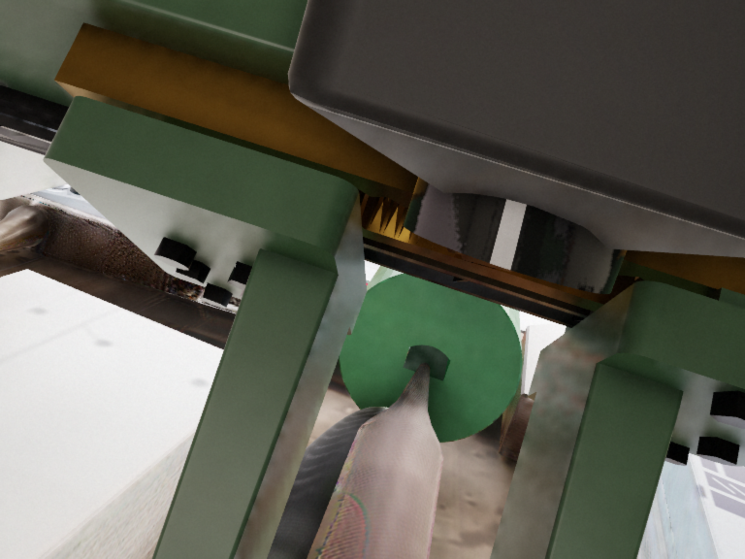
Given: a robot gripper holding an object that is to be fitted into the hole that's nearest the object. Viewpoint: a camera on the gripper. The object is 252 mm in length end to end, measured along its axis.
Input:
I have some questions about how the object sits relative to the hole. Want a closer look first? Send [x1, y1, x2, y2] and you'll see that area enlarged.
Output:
[380, 320, 480, 420]
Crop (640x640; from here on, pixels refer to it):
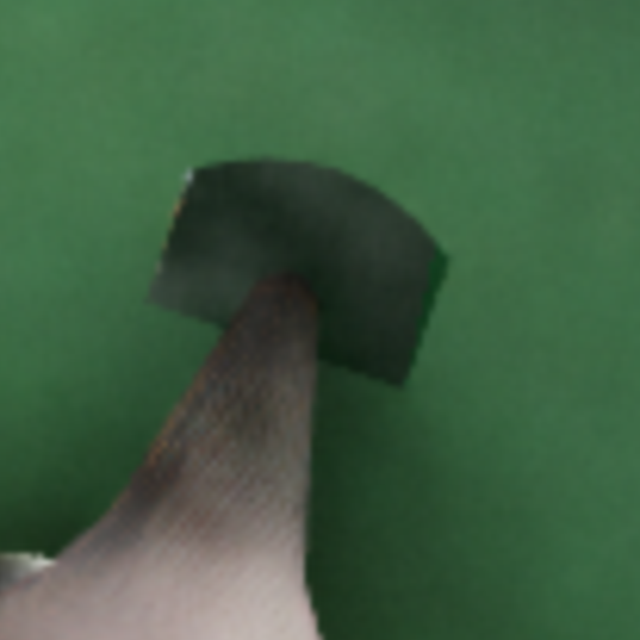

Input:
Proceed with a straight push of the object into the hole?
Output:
Yes. It's lined up and straight, so push it straight in.

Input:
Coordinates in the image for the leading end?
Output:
(287, 292)

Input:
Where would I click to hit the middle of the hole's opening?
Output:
(304, 257)

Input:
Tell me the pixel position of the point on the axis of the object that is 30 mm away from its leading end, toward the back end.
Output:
(207, 554)

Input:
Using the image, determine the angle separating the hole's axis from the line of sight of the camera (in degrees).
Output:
23°

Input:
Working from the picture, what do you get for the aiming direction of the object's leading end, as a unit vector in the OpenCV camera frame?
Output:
[0.19, -0.27, 0.95]

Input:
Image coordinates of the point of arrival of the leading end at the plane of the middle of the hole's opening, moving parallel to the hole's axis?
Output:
(290, 284)

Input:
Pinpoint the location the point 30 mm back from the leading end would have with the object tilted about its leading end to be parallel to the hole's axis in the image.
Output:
(212, 557)
